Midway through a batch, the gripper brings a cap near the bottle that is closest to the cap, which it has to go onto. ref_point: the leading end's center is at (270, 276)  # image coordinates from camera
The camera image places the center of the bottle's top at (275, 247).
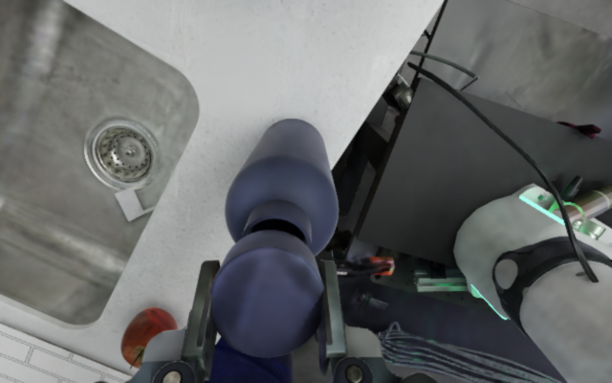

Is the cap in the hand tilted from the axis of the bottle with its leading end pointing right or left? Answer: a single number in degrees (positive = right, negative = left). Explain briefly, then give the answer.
Leading end at (270, 276)
20 mm back along its center line: (268, 295)
If it were straight, that would be at (265, 305)
The difference has a component of 1.8 px right
At about 2.61 px/mm, that's 1.8 / 2.61 = 0.7 mm
Its back end leans asin(0.7 / 20) = 2° that way, so its leading end points left
So: -2

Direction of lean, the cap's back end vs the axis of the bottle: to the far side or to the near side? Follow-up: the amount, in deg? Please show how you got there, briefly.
If it were straight, the cap would be seen about 34° from end-on
It's seen about 21° from end-on
Its back end leans 34 - 21 = 13° to the near side, so its leading end points to the far side
So: 13° to the near side

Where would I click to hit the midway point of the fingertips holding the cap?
(269, 271)

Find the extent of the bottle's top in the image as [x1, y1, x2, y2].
[239, 215, 311, 278]

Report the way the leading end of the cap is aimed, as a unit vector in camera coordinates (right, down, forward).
[-0.07, -0.13, 0.99]

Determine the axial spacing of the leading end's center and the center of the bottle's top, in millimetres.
24.9

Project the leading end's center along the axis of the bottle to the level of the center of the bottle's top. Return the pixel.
(275, 248)
